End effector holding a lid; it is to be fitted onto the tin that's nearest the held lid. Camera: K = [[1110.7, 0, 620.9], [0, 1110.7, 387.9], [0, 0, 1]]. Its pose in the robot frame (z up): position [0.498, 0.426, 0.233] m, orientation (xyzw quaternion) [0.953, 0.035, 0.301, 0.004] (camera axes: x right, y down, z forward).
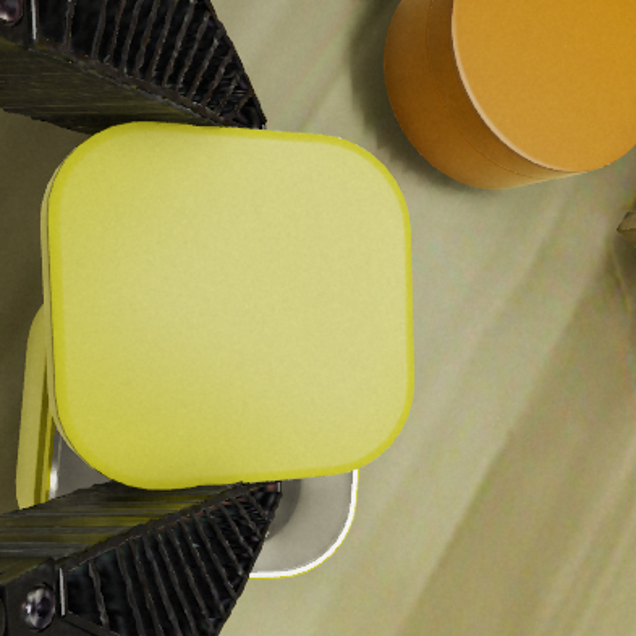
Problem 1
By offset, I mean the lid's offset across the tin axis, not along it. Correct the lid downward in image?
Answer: Yes
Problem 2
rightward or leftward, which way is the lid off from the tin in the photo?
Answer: leftward
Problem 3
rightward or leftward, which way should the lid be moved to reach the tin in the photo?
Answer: rightward
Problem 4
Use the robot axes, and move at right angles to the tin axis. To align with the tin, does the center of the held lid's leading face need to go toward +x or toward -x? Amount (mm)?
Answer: +x, 3 mm
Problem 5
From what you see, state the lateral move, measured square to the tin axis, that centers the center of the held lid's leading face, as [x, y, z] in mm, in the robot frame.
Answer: [3.1, -20.5, 0.0]
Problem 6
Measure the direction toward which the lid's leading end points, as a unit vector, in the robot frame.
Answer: [0.05, 0.02, -1.00]
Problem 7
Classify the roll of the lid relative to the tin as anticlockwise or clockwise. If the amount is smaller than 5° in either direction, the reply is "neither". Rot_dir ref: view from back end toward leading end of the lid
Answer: Anticlockwise
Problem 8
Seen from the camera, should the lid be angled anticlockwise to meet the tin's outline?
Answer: No
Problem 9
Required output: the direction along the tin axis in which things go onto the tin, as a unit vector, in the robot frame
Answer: [0.00, 0.00, -1.00]
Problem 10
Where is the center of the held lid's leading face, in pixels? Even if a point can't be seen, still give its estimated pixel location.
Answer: (231, 307)
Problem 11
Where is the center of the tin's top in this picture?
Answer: (219, 428)
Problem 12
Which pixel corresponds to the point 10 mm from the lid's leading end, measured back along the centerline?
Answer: (245, 307)
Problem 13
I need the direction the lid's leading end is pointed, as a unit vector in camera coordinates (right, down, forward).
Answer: [-0.53, -0.05, 0.85]
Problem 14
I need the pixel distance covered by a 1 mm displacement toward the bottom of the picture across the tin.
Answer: 5.7
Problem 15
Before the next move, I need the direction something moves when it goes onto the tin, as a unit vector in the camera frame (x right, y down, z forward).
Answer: [-0.57, -0.03, 0.82]
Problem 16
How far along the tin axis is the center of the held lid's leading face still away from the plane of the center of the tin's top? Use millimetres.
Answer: 13 mm
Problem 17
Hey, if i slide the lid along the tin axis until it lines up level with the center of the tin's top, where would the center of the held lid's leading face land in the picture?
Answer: (210, 310)
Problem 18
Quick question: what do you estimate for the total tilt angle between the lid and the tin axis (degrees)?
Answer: 3°
